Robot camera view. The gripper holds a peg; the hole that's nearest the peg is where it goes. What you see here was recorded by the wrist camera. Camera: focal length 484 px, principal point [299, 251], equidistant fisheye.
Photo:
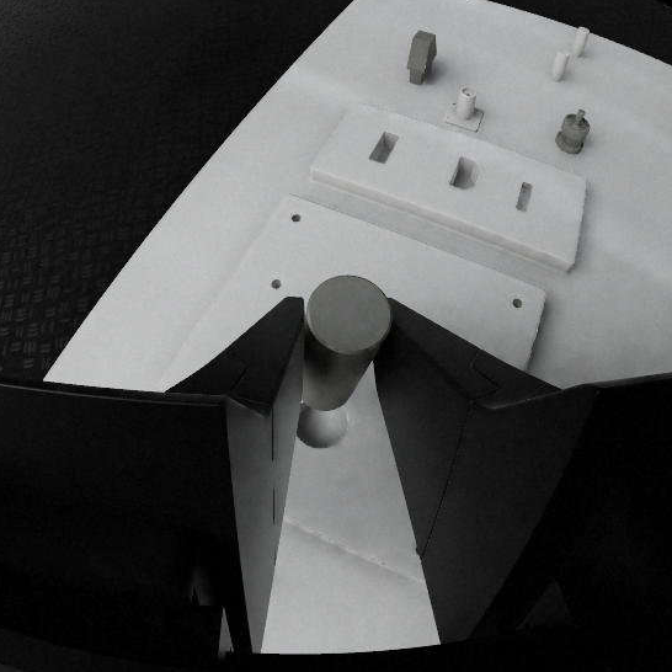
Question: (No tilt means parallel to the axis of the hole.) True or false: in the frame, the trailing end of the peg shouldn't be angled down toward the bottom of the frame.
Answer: True
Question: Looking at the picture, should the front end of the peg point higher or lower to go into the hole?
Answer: lower
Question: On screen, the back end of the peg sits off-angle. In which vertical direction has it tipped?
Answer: Down
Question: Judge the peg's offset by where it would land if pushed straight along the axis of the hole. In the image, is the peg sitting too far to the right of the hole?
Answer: Yes
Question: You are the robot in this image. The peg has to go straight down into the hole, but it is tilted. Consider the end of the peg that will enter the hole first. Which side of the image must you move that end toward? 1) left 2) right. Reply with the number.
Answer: 2
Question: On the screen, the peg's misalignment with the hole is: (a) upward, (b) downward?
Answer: (a) upward
